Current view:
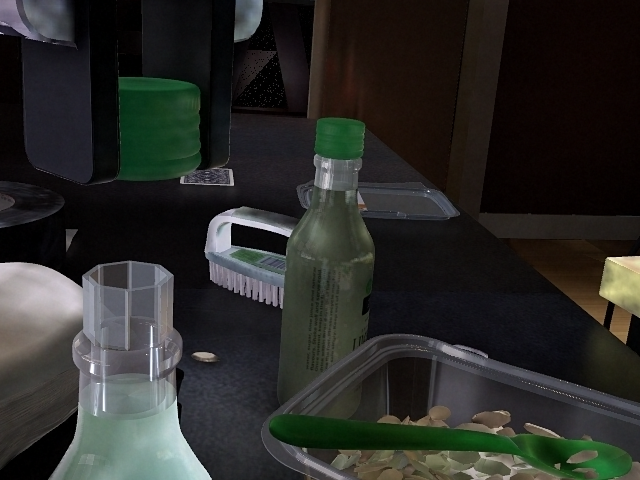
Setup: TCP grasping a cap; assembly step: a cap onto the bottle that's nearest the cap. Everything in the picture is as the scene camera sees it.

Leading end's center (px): x=140, y=168
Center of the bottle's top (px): x=128, y=275
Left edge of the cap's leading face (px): x=78, y=167
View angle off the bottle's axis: 70°
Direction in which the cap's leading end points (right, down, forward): [-0.06, 0.95, 0.30]
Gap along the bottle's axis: 27 mm
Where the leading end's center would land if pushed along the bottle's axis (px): x=139, y=286
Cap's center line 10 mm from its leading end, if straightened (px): x=140, y=121
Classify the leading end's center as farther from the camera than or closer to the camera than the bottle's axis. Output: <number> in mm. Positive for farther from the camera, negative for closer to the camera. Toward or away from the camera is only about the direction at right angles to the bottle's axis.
-7
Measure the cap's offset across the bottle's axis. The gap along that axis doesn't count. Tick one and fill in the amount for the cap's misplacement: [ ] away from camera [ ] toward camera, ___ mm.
Toward camera, 7 mm
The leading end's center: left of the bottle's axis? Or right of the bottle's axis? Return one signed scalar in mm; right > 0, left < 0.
2
